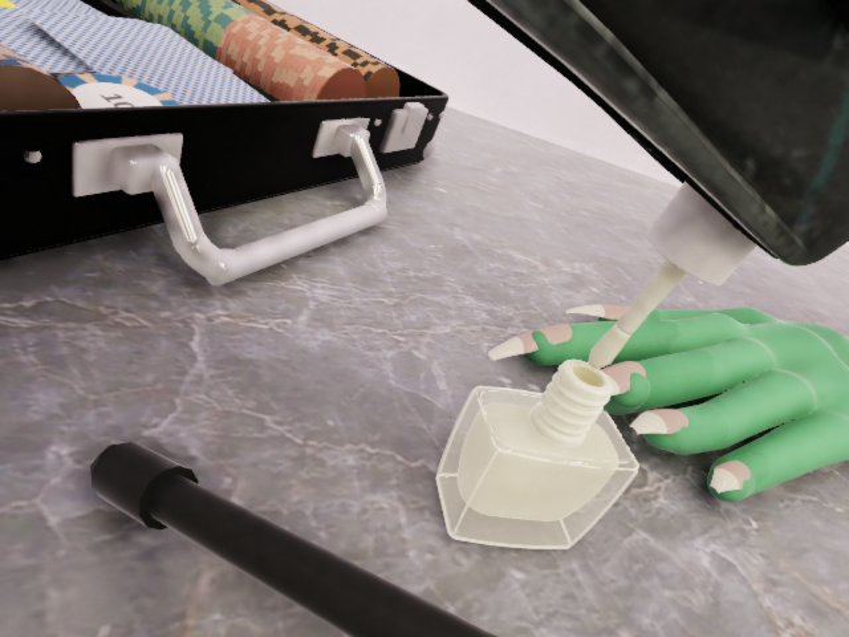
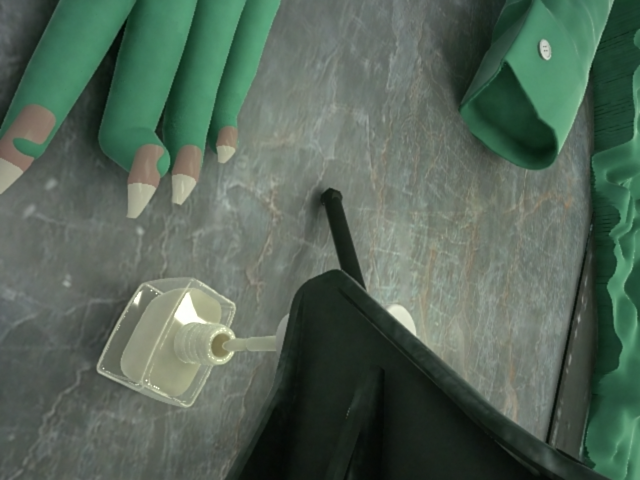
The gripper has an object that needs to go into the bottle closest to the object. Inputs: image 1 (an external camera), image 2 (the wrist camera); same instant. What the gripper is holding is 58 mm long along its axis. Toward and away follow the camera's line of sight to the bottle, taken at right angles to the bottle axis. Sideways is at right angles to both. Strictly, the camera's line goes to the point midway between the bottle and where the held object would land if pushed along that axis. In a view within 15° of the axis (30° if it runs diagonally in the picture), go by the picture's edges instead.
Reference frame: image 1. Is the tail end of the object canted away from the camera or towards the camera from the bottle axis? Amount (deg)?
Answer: Away, 3.1 deg

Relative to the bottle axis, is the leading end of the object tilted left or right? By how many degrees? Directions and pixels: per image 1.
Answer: Left, 4.6 deg

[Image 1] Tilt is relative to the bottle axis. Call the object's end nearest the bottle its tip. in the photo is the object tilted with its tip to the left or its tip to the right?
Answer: left
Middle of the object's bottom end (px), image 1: (593, 365)
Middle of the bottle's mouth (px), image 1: (588, 375)
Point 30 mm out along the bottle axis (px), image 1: (673, 251)
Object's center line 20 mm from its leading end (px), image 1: (657, 289)
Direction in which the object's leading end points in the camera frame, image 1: [-0.43, 0.74, 0.51]
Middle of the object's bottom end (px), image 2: (225, 345)
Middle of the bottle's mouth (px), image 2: (221, 345)
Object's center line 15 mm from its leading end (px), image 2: (263, 343)
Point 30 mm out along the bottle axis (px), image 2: (295, 352)
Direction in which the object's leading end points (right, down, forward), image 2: [-0.76, 0.13, 0.64]
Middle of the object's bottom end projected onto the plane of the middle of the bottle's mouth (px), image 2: (220, 344)
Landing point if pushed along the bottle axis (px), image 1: (587, 373)
